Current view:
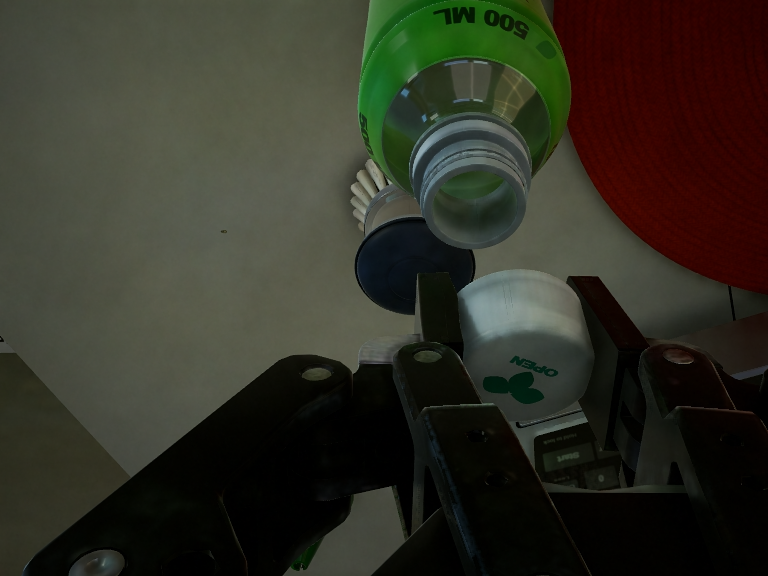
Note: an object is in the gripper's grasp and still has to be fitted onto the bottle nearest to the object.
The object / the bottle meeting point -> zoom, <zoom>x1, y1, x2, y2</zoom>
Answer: <zoom>370, 70, 730, 430</zoom>
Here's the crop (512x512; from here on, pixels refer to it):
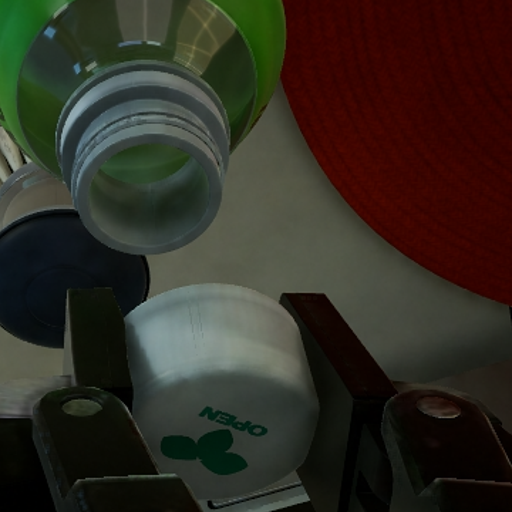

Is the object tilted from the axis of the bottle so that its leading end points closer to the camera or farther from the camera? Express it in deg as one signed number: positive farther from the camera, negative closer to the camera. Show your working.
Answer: If it were straight, the object would be seen about 41° from end-on
It's seen about 46° from end-on
Its tail end leans 46 - 41 = 5° farther from the camera, so its leading end points closer to the camera
Final answer: -5

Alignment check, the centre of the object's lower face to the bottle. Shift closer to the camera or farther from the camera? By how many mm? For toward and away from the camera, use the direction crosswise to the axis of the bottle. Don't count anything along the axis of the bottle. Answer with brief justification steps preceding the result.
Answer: Leading end at (200, 353), bottle at (148, 197)
Gap along the axis ≈ 35.2 mm
Pushed straight on, it lands at (181, 223)
Its miss has a component of 30.1 px farther from the camera
Scale that way ≈ 4.77 px/mm
Offset = 30.1 / 4.77 = 6.3 mm
Final answer: 6.3 mm closer

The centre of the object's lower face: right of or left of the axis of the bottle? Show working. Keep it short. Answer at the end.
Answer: Leading end at (200, 353), bottle at (148, 197)
Gap along the axis ≈ 35.2 mm
Pushed straight on, it lands at (181, 223)
Its miss has a component of 28.7 px right
Scale that way ≈ 5.76 px/mm
Offset = 28.7 / 5.76 = 5.0 mm
Final answer: right
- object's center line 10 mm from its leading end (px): (209, 402)
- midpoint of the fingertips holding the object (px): (191, 348)
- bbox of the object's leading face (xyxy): [102, 279, 300, 418]
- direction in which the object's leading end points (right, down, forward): [-0.01, -0.68, 0.73]
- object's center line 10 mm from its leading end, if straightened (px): (207, 398)
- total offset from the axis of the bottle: 8.0 mm
